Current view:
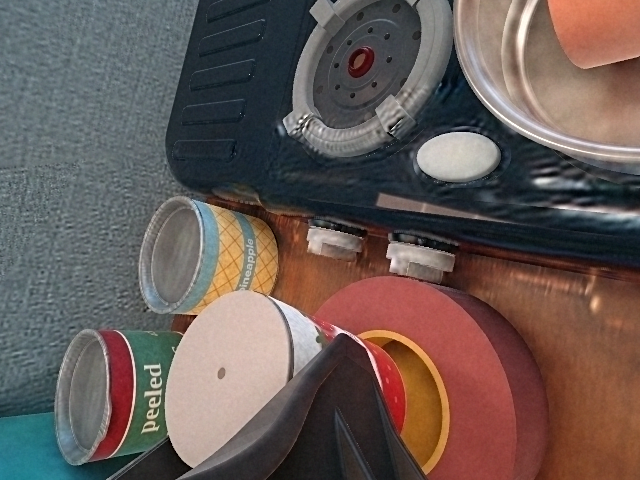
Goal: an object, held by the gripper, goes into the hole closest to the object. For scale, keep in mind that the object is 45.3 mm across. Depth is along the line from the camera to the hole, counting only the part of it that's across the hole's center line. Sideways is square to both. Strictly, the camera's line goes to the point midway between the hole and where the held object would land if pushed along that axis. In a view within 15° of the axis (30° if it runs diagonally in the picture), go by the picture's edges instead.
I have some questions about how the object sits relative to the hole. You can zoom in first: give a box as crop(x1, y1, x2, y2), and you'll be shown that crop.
crop(130, 110, 500, 480)
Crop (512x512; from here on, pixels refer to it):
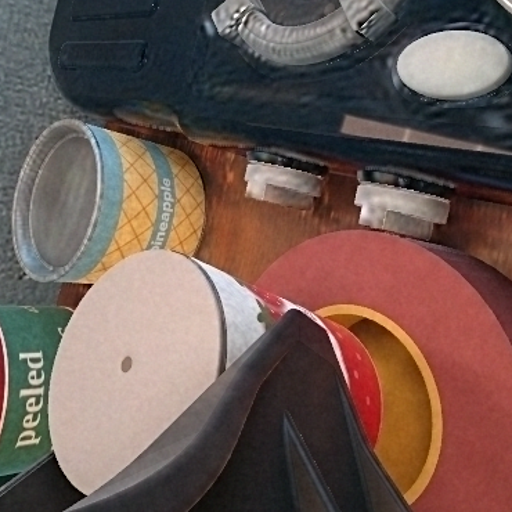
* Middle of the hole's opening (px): (346, 407)
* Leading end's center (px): (304, 406)
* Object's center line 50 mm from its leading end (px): (168, 374)
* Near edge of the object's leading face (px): (384, 394)
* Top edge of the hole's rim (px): (327, 315)
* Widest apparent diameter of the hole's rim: 199 px
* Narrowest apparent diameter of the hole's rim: 153 px
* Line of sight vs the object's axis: 33.0 degrees
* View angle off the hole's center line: 33.9 degrees
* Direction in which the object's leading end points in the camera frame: [0.58, 0.40, 0.71]
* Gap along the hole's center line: 11.0 mm
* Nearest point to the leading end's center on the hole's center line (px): (322, 412)
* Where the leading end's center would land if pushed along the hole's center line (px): (328, 402)
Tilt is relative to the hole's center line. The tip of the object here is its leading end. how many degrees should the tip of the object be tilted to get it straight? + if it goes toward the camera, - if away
+6.7°
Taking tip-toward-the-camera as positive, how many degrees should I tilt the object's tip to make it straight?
6.7 degrees
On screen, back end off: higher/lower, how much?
Higher, 11.6°
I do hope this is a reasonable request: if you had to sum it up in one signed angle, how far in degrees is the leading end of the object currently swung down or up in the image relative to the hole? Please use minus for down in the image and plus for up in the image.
-11.6°
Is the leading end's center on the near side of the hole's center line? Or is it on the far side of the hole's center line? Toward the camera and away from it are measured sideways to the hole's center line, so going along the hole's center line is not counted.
Far side
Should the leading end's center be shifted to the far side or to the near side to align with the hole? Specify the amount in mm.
Near side, 5.3 mm
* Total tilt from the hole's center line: 13.3 degrees
